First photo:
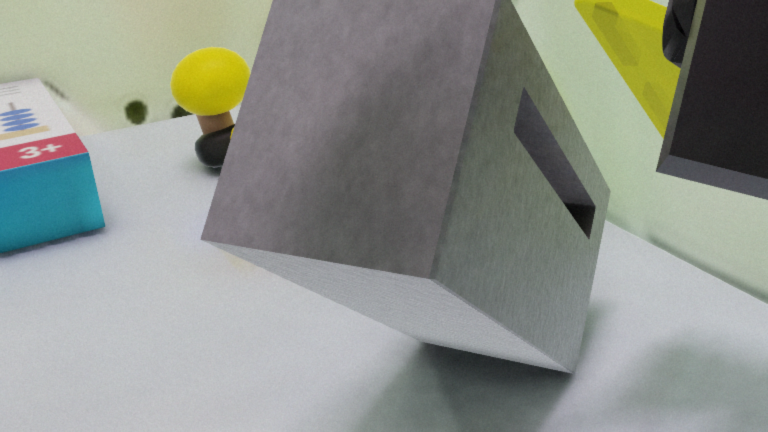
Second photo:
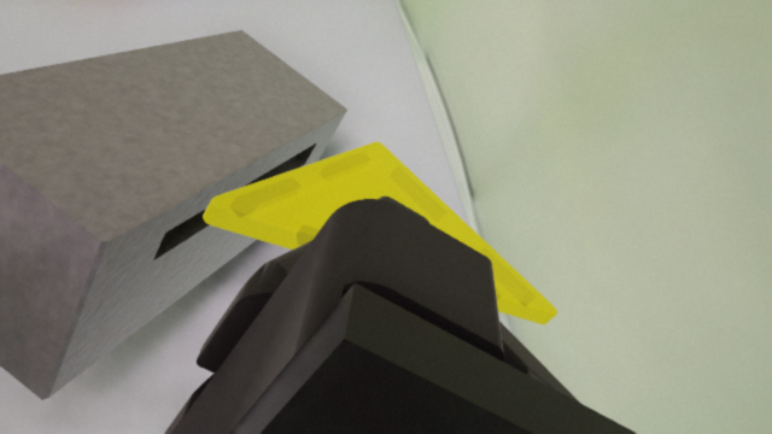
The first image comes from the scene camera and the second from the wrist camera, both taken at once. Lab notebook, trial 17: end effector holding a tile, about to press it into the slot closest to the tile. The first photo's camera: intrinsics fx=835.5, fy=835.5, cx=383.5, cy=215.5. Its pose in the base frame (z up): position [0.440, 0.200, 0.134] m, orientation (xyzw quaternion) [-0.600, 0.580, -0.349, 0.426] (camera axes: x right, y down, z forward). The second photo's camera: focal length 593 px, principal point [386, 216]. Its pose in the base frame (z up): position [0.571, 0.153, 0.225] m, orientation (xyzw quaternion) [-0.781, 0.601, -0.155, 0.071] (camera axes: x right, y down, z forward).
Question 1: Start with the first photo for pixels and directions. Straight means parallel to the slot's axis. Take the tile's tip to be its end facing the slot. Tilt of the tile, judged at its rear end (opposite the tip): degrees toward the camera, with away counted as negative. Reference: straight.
9.1°
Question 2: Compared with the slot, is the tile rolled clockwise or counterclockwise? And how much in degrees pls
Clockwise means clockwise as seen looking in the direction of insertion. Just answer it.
Clockwise, 0.6 degrees
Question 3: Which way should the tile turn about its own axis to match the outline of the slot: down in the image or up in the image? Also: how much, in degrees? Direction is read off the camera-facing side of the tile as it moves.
Down, 0.6 degrees
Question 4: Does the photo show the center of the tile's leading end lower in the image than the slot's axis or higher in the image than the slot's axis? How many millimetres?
Higher, 23 mm
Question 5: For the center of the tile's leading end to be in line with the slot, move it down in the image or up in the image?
Down
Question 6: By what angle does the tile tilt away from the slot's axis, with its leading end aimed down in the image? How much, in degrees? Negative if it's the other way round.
0.6
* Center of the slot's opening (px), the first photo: [561, 175]
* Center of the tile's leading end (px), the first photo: [630, 76]
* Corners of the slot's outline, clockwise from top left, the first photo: [523, 85], [595, 206], [589, 240], [513, 131]
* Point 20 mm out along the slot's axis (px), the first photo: [650, 184]
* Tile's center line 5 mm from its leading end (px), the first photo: [653, 77]
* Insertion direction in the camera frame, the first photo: [-0.88, -0.12, 0.45]
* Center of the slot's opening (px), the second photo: [249, 191]
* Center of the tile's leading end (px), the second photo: [305, 170]
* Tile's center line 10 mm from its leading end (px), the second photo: [333, 197]
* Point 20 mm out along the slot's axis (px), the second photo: [305, 234]
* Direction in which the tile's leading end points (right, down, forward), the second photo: [-0.71, -0.69, 0.16]
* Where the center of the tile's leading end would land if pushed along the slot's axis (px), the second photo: [265, 139]
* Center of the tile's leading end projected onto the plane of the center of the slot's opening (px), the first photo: [572, 74]
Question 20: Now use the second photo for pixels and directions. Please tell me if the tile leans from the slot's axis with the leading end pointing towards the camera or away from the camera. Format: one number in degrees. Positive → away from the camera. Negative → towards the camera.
5.6
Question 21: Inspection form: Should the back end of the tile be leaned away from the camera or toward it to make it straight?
The back end should be leaned 5.6° away from the camera.
